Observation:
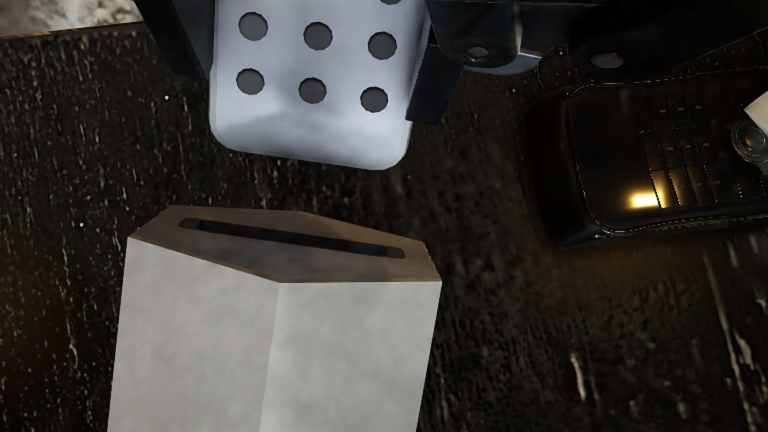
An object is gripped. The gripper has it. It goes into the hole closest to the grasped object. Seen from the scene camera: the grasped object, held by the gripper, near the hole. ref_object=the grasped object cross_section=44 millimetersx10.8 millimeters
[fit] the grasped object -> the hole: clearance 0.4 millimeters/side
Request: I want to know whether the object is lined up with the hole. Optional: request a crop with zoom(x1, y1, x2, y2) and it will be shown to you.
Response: zoom(80, 0, 420, 340)
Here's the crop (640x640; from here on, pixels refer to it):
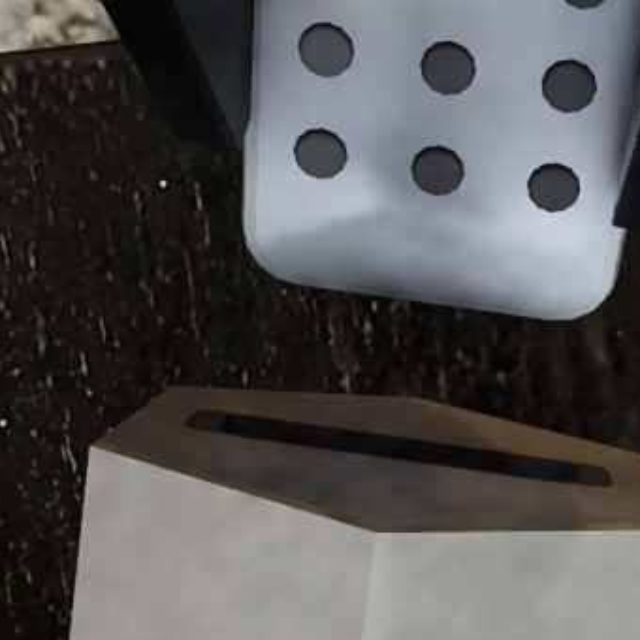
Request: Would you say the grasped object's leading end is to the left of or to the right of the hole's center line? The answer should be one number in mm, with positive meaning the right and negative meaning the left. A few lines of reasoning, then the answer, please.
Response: Leading end at (428, 288), hole at (402, 448)
Gap along the axis ≈ 20.4 mm
Pushed straight in, it lands at (405, 452)
Its miss has a component of 3.6 px to the right
Scale that way ≈ 8.14 px/mm
Offset = 3.6 / 8.14 = 0.4 mm
Final answer: 0.4
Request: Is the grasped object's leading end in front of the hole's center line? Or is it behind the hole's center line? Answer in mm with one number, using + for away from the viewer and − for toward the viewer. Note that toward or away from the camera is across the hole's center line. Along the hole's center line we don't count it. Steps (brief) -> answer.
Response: Leading end at (428, 288), hole at (402, 448)
Gap along the axis ≈ 20.4 mm
Pushed straight in, it lands at (405, 452)
Its miss has a component of 3.2 px toward the viewer
Scale that way ≈ 1.7 px/mm
Offset = 3.2 / 1.7 = 1.9 mm
Final answer: -1.9
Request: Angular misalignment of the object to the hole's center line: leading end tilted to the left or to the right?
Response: right
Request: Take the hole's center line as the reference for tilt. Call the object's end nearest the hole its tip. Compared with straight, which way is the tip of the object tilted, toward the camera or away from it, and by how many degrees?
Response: Away from the camera, 24°
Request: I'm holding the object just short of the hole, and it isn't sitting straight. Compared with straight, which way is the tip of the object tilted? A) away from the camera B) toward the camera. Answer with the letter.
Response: A
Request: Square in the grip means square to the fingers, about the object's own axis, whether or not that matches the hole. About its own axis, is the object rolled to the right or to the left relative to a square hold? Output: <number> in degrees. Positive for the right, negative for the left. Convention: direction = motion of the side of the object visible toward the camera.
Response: 4
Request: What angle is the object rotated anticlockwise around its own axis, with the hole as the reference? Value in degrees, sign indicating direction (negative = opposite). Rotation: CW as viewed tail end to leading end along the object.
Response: -1
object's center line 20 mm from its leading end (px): (444, 135)
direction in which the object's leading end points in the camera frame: [-0.14, 0.82, 0.56]
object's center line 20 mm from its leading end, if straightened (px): (452, 121)
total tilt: 24°
